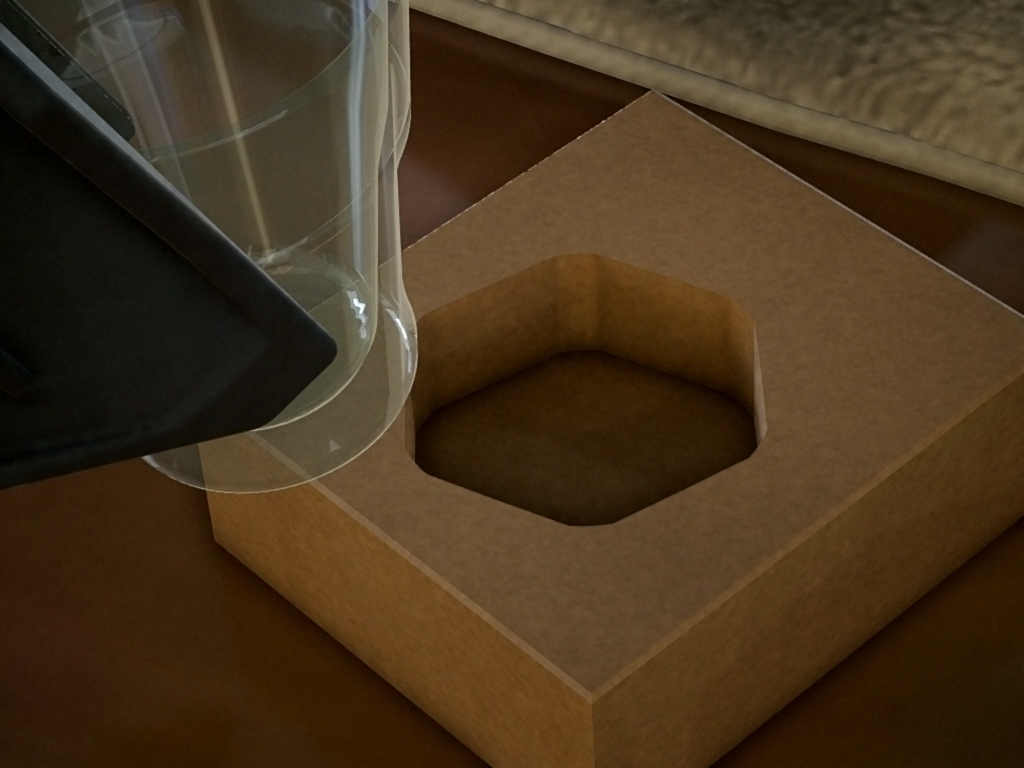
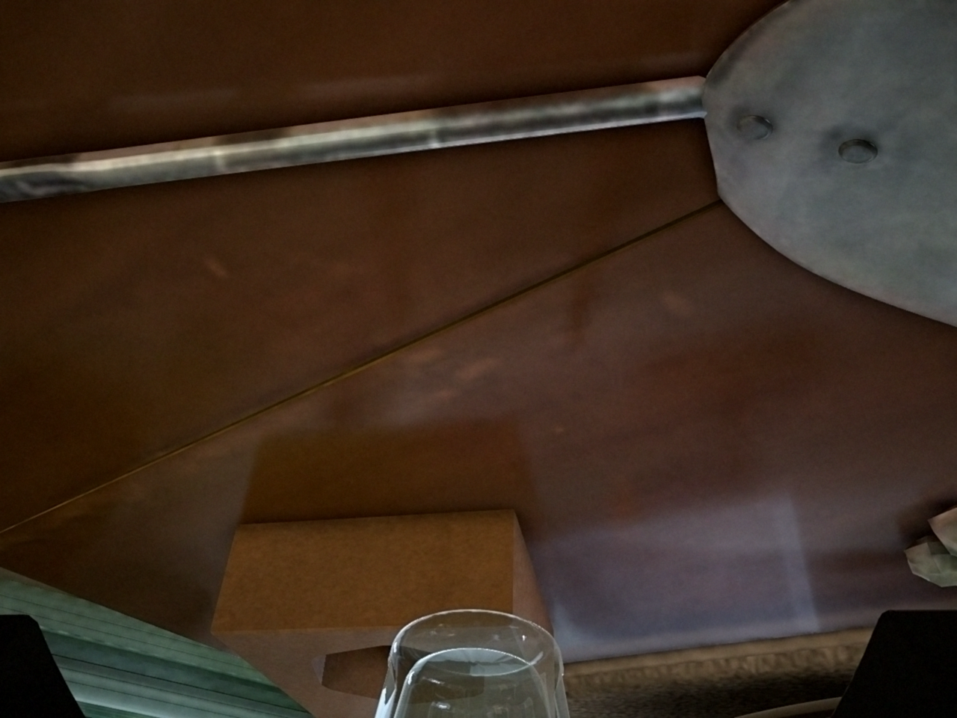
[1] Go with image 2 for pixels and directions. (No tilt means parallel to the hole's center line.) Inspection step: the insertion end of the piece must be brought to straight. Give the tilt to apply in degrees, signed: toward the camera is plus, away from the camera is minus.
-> 6°
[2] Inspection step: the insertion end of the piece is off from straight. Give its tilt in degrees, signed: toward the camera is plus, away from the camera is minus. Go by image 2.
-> -6°
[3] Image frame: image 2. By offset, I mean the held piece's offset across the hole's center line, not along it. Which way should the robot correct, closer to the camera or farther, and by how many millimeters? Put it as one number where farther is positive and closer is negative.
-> +32.7 mm
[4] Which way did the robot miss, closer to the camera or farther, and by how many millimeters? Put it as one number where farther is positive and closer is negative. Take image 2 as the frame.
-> -32.7 mm
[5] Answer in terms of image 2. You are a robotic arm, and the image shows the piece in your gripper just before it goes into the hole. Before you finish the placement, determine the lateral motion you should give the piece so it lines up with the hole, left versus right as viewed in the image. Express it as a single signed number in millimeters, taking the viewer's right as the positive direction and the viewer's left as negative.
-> -17.1 mm
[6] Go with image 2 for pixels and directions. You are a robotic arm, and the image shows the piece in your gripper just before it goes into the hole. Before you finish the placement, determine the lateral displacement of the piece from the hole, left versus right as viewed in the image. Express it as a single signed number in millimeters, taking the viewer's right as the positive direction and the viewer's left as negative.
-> +17.1 mm
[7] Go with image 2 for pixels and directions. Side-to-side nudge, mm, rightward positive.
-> -17.1 mm
